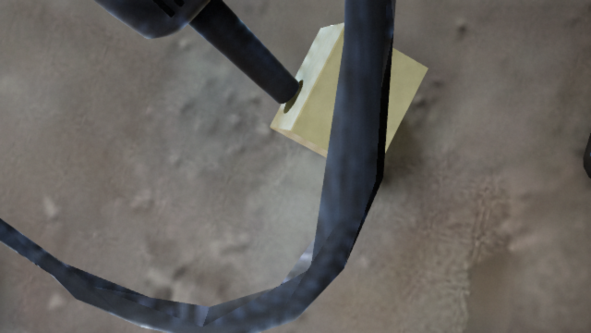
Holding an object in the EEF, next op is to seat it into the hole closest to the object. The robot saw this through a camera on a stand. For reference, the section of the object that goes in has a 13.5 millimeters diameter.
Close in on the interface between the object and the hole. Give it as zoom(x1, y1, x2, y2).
zoom(190, 10, 340, 160)
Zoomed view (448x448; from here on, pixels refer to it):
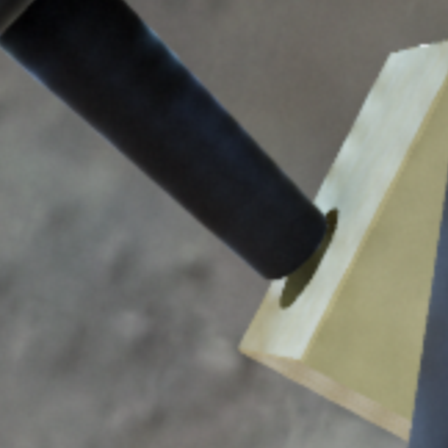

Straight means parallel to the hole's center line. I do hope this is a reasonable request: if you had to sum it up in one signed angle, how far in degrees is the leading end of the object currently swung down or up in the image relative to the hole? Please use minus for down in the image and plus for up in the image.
-14°

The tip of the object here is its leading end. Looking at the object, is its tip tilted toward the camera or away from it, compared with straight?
away

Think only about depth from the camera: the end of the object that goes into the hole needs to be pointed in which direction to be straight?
Toward the camera
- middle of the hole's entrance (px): [309, 258]
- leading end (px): [297, 249]
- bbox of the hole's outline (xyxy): [279, 208, 338, 309]
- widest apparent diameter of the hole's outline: 115 px
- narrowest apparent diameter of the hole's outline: 25 px
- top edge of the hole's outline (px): [336, 207]
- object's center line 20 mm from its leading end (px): [194, 150]
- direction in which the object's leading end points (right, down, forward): [0.66, 0.61, 0.44]
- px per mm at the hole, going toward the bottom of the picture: 7.6
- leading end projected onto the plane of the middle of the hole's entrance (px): [309, 256]
